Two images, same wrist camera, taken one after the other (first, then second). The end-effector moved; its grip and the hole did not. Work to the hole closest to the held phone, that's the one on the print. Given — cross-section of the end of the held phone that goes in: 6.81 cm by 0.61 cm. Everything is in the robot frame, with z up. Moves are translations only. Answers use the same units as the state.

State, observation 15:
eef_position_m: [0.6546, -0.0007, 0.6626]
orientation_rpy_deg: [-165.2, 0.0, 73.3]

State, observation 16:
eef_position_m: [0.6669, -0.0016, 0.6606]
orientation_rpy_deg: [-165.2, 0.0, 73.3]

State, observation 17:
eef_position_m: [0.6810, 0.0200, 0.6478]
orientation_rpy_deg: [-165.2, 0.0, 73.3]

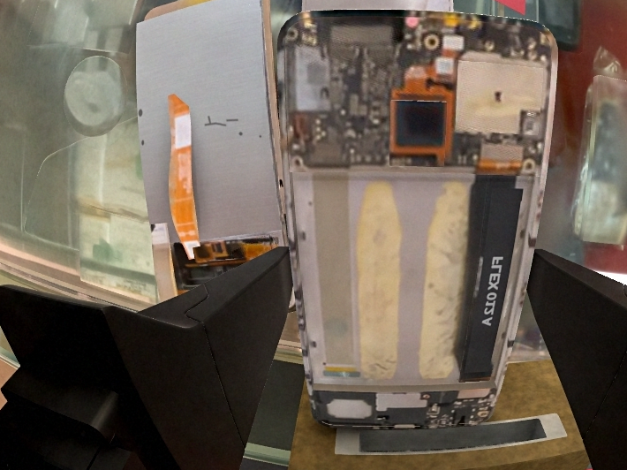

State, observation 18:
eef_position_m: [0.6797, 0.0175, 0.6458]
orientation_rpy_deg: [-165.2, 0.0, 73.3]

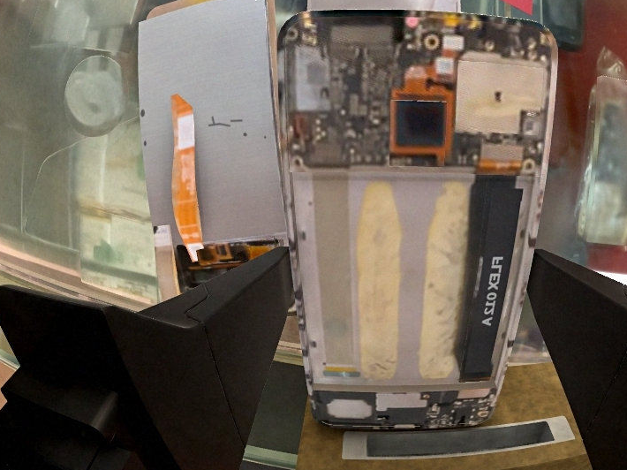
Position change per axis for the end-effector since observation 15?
[0.0251, 0.0182, -0.0168]
